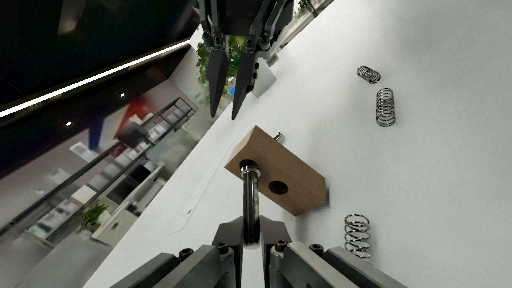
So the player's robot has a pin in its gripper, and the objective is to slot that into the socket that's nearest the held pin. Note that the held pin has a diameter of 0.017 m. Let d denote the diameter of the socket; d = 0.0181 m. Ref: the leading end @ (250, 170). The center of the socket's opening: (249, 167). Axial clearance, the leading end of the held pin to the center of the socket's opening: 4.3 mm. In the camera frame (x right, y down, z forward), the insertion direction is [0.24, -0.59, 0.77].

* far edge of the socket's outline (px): (246, 173)
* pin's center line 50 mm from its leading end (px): (251, 233)
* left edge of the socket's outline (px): (239, 163)
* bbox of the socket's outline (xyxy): [239, 159, 259, 174]
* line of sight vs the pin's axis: 57 deg
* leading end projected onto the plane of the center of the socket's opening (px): (251, 167)
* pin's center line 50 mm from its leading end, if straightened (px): (229, 225)
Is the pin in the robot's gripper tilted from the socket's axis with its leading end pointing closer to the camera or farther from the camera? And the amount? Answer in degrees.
closer, 7 deg
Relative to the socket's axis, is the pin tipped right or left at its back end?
right
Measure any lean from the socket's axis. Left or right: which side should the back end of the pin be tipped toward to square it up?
Left
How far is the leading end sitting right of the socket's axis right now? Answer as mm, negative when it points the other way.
2.0
